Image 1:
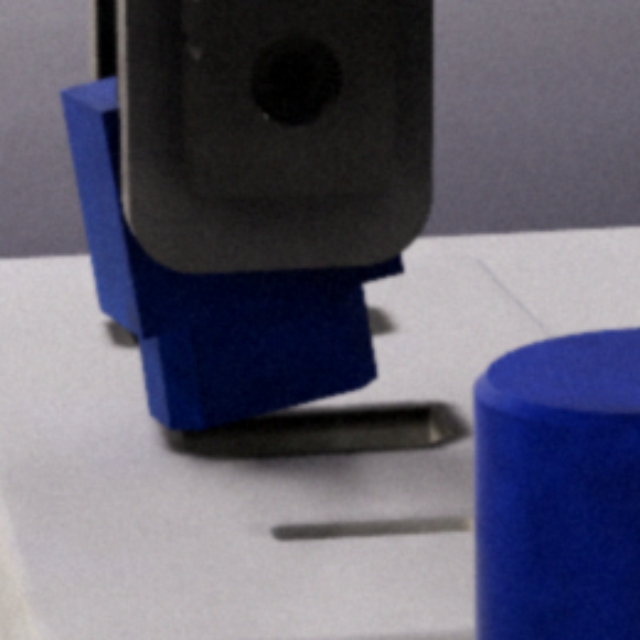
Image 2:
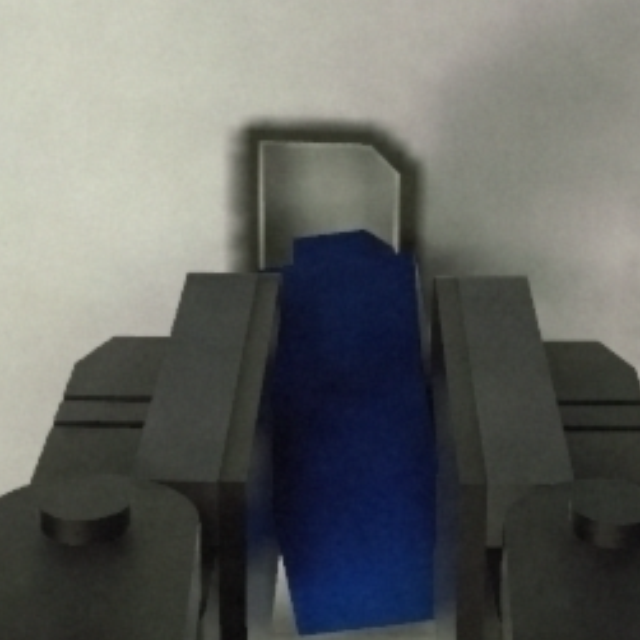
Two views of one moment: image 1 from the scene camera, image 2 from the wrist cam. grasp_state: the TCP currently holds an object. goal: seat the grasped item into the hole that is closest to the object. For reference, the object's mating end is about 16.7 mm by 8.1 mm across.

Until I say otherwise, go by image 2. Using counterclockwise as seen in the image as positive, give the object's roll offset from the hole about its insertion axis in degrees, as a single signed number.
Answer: 9.5
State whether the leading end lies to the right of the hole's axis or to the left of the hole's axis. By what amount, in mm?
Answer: 2.5 mm right
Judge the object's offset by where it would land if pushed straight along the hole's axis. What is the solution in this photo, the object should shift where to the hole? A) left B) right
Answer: A
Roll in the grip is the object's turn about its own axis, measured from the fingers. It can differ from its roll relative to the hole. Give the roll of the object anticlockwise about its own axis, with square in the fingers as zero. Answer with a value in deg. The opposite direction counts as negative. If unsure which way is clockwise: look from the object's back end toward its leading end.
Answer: 9.1
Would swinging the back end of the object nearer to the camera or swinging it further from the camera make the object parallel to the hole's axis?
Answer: Nearer
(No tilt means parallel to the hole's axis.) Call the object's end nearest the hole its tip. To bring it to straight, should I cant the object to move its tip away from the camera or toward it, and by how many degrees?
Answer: Tip away from the camera, 8.7°
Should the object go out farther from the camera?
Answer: No
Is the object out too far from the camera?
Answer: Yes
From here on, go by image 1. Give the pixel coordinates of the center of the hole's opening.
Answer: (314, 431)
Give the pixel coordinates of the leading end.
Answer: (267, 399)
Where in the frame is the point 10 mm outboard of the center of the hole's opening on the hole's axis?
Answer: (313, 303)
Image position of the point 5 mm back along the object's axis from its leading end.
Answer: (256, 336)
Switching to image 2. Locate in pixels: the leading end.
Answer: (357, 321)
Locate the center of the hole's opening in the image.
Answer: (328, 260)
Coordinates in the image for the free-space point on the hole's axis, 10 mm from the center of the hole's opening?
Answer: (326, 306)
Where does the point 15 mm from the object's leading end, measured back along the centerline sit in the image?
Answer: (358, 425)
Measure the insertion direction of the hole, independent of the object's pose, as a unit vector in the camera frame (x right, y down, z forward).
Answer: [-0.03, -0.32, 0.95]
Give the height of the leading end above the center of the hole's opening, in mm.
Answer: 3.3
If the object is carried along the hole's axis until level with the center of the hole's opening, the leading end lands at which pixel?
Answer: (357, 305)
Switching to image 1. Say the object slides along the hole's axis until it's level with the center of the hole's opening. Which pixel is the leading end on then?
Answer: (268, 441)
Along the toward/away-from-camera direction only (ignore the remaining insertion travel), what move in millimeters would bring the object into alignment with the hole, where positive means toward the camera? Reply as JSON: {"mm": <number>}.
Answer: {"mm": -3.0}
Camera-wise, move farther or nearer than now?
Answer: Farther
